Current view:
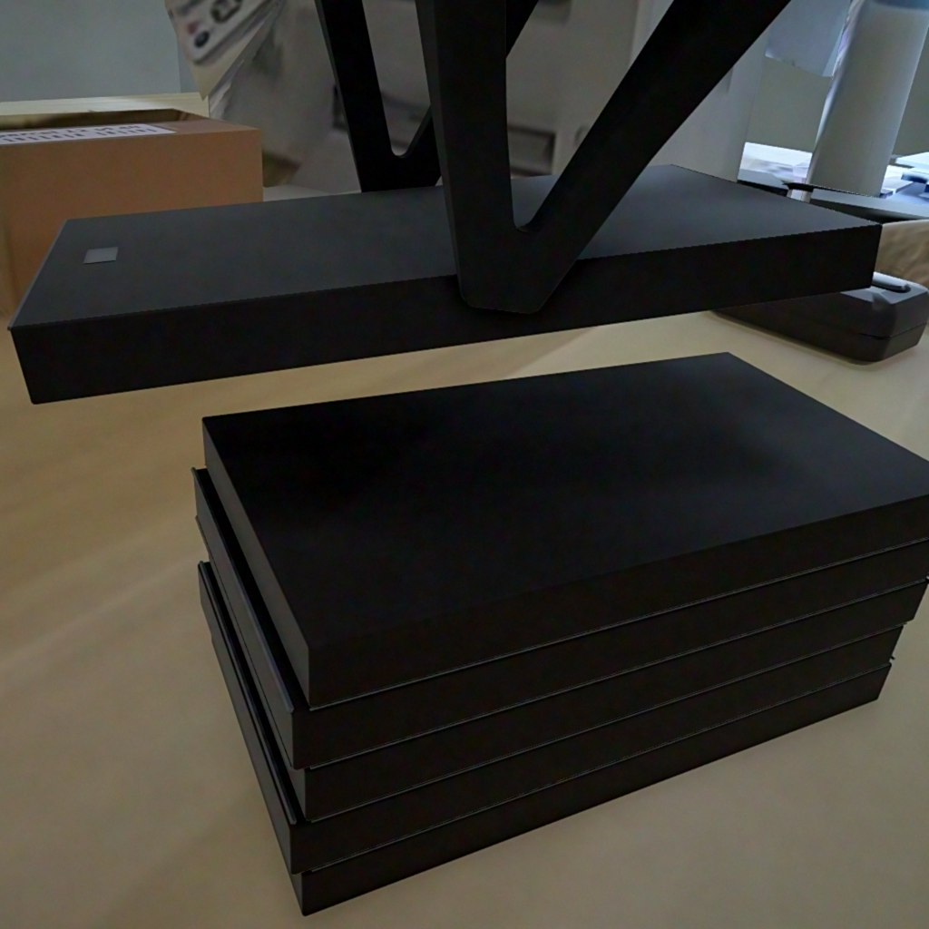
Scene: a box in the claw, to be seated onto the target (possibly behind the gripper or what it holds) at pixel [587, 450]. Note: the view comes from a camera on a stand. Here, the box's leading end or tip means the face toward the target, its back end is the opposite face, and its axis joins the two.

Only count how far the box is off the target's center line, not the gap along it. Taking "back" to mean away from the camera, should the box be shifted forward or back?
forward

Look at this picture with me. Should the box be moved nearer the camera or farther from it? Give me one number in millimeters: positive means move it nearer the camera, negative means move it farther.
+8.6 mm

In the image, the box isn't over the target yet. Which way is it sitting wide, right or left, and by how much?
Left, 38.8 mm

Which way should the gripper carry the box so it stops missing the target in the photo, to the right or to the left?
It should carry it to the right.

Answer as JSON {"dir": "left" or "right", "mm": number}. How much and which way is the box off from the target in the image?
{"dir": "left", "mm": 38.8}

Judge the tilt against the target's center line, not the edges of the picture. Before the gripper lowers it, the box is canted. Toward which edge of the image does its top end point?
Left

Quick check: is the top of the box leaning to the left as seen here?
Yes.

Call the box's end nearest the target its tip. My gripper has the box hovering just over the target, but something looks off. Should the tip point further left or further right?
Further left.
